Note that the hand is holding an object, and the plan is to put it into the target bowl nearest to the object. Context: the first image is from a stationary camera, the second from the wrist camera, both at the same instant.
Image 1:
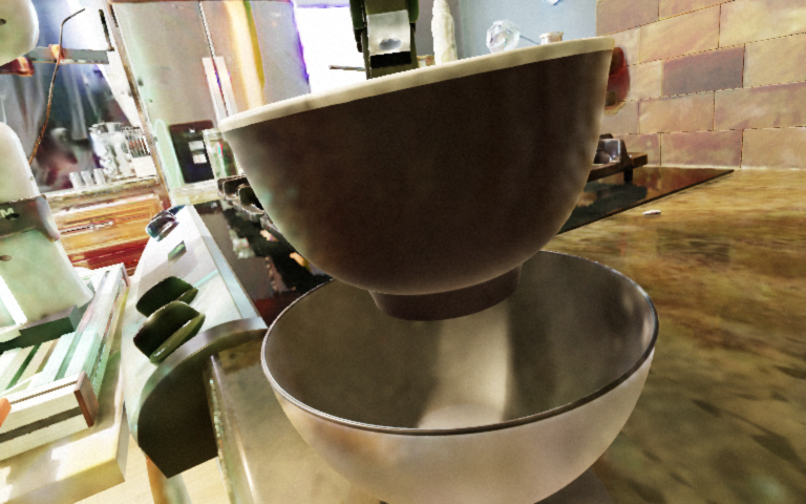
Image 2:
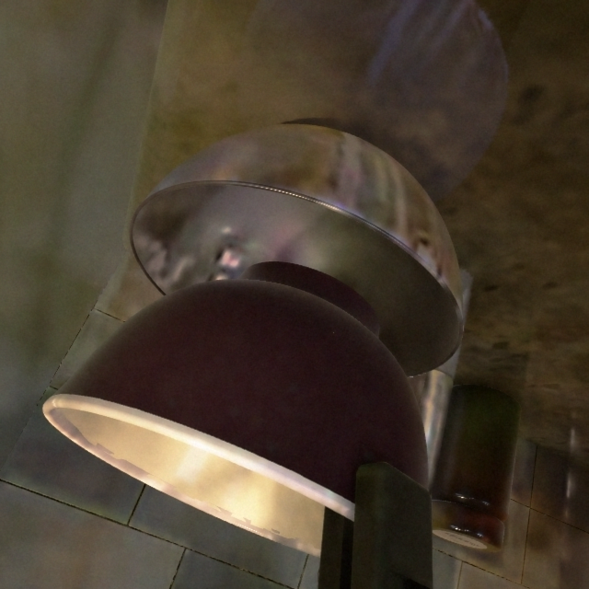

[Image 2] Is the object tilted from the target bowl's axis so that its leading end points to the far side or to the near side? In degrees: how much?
1° to the far side
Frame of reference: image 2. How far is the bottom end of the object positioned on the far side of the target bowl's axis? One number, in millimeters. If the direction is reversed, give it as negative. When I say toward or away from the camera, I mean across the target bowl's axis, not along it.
-6.7
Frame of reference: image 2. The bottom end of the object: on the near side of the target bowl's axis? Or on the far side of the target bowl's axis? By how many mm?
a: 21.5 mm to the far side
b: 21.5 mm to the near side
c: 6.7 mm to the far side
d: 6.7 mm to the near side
d
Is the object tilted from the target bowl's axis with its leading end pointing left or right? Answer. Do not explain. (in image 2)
Right
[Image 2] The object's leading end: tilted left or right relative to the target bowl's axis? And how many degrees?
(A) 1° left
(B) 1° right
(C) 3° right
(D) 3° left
C
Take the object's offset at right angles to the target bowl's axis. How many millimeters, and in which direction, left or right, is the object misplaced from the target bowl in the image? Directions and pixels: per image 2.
7.2 mm, right
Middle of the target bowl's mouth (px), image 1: (447, 304)
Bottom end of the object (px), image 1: (445, 284)
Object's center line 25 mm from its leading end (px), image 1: (433, 217)
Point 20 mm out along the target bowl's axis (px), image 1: (440, 247)
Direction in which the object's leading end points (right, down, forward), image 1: [0.19, 0.93, 0.31]
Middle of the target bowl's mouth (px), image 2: (288, 302)
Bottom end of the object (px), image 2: (307, 308)
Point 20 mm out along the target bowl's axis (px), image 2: (269, 351)
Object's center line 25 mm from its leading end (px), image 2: (281, 371)
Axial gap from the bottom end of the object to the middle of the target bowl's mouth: 2.9 mm
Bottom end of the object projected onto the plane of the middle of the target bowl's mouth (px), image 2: (310, 301)
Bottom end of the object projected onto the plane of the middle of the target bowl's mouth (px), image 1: (446, 292)
